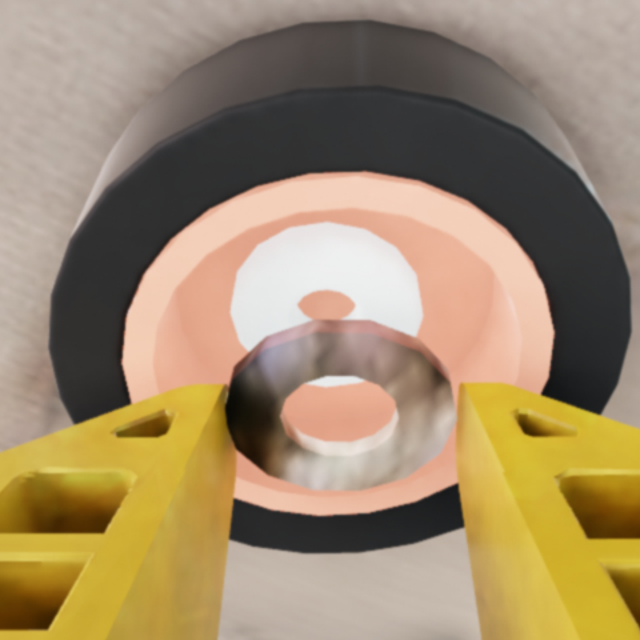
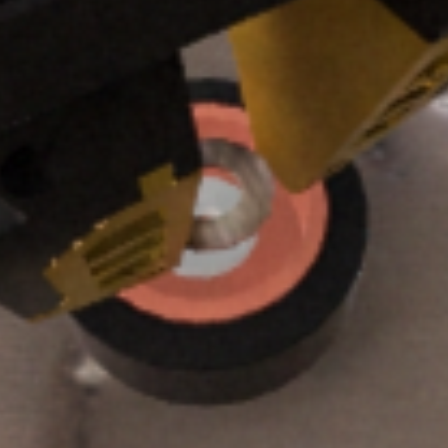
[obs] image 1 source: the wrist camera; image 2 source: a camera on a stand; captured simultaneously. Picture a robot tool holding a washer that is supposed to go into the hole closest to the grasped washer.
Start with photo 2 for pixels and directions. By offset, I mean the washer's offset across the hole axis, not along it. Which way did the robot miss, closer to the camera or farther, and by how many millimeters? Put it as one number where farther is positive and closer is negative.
-1 mm
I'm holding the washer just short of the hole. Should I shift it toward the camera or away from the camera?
I should shift it away from the camera.
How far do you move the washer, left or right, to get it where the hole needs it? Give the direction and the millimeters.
1 mm left
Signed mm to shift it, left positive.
1 mm
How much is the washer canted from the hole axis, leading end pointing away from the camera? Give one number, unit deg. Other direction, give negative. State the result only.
1
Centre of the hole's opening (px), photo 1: [333, 369]
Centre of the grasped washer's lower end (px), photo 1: [339, 403]
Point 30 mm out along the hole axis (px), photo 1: [337, 616]
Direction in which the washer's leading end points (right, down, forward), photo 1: [0.03, -0.54, 0.84]
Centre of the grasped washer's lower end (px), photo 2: [209, 195]
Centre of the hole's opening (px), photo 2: [203, 200]
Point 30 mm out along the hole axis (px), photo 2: [191, 99]
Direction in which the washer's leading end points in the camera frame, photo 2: [-0.03, 0.57, 0.82]
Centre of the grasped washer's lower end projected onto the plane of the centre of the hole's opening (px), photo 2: [210, 205]
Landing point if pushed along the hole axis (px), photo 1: [338, 380]
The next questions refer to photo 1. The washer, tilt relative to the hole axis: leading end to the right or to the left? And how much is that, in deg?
1 degree right
